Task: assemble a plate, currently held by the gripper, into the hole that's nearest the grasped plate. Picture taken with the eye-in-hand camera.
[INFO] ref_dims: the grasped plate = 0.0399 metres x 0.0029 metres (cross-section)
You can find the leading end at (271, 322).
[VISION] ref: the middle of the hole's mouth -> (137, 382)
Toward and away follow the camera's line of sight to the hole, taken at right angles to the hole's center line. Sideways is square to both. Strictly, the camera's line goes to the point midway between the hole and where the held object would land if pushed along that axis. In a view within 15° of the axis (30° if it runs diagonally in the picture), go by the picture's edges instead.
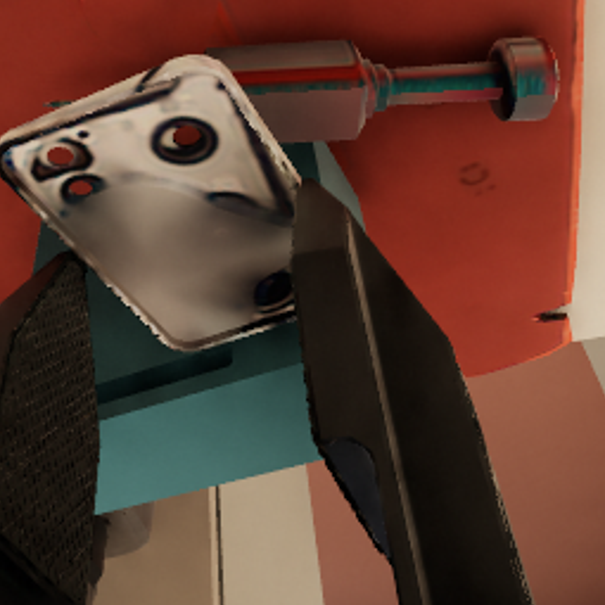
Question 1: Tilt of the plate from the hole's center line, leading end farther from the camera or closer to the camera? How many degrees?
Farther, 2 degrees
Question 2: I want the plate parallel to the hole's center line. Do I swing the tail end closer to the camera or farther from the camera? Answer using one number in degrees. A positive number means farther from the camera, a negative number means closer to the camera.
+2
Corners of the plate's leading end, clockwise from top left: (186, 343), (360, 286), (363, 300), (187, 356)
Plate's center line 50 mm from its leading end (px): (136, 154)
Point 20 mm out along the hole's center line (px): (82, 329)
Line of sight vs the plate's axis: 39 degrees
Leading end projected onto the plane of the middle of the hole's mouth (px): (275, 327)
